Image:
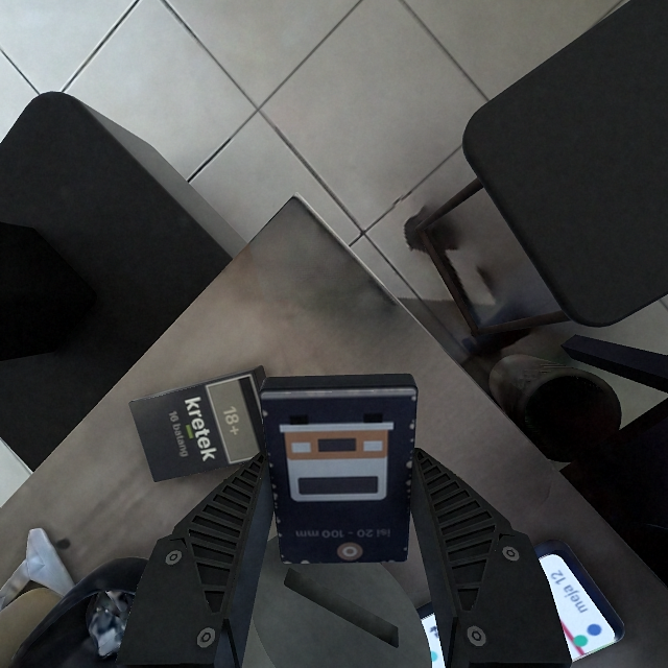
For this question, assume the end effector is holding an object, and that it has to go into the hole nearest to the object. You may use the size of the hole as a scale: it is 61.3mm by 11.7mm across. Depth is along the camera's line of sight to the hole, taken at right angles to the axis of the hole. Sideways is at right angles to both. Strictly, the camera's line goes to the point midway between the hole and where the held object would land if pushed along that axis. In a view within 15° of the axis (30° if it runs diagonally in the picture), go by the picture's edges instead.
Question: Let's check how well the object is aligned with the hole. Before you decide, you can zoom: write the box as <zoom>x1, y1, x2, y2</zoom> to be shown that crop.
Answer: <zoom>160, 258, 570, 668</zoom>
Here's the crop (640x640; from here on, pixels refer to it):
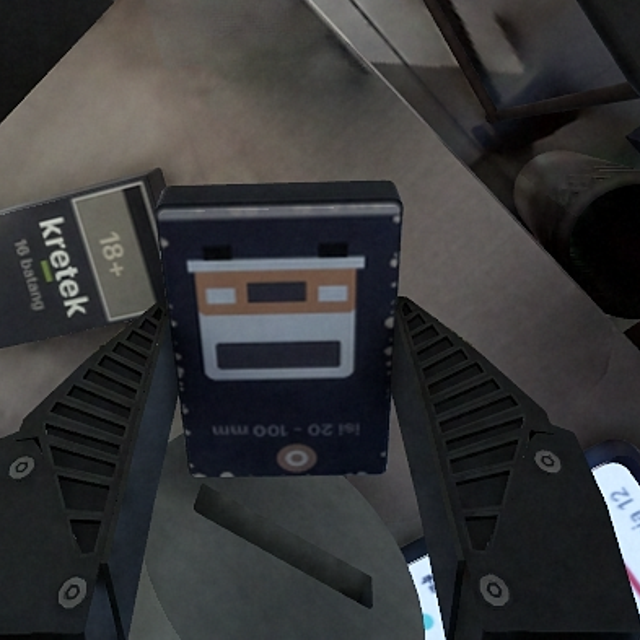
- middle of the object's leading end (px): (287, 463)
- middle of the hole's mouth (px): (283, 544)
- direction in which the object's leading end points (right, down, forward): [0.03, 0.92, 0.39]

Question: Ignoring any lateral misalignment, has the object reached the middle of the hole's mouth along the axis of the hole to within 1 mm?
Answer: no
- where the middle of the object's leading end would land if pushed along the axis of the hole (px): (252, 529)
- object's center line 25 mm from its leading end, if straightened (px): (323, 397)

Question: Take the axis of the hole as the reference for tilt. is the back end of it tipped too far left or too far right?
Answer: left

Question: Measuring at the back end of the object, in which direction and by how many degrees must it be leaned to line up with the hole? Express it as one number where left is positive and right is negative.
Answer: -19°

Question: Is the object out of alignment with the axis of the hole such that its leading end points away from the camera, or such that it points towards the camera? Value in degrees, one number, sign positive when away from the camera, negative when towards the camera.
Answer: 24

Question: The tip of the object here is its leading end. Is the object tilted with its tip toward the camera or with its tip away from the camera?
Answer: It's tilted 24° with its tip away from the camera.

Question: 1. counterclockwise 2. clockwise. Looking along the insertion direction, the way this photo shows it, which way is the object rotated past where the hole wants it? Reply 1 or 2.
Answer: 1

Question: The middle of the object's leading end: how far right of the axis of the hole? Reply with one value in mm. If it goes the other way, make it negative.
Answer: -10.3

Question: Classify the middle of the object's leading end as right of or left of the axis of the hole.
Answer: left
